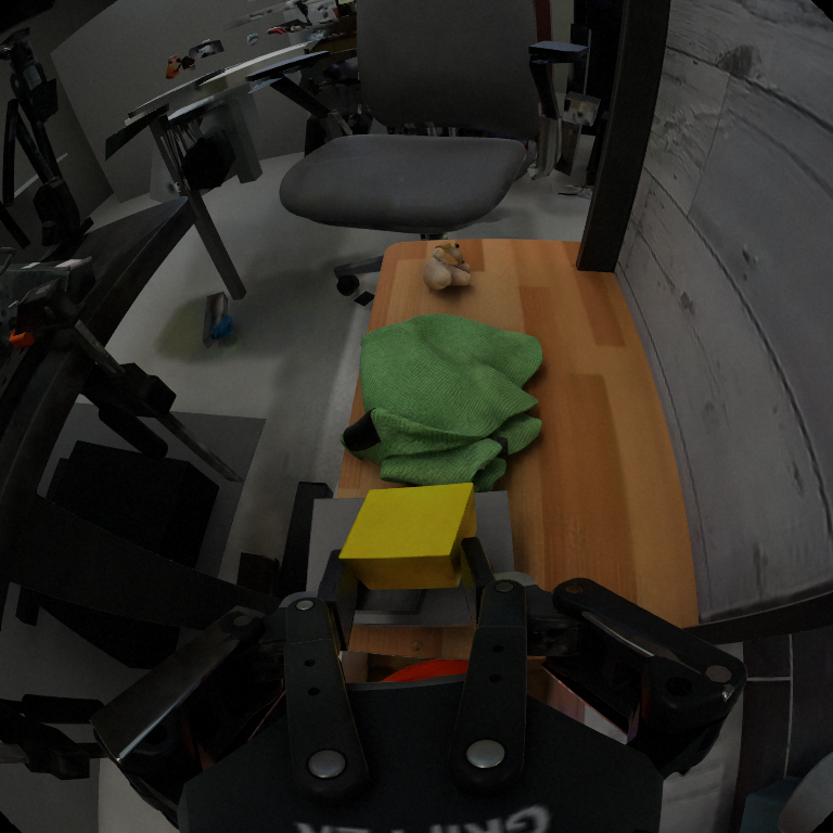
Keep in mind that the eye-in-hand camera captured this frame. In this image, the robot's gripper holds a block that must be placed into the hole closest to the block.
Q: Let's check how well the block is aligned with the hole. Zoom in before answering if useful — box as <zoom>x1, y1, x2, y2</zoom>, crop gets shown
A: <zoom>250, 440, 550, 740</zoom>
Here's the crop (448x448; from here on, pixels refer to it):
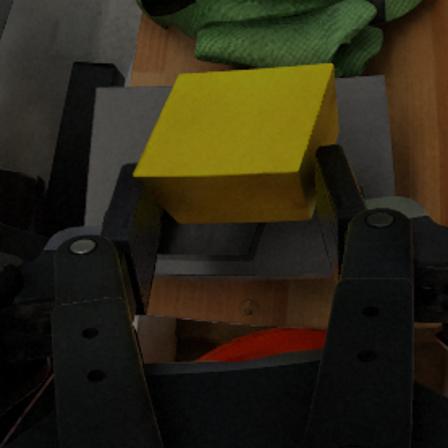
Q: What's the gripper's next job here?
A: Swing the block's back end 3 degrees to the right and 8 degrees toward the bottom of the picture, pivoting on its leading end. Shift the block 22 mm to the left and 7 mm toward the bottom of the picture. Then slide it straight in.
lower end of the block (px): (259, 178)
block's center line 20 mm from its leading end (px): (248, 153)
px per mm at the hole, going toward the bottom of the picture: 2.9
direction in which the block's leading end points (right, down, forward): [0.17, 0.63, 0.75]
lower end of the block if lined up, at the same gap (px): (186, 201)
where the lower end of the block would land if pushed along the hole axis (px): (266, 190)
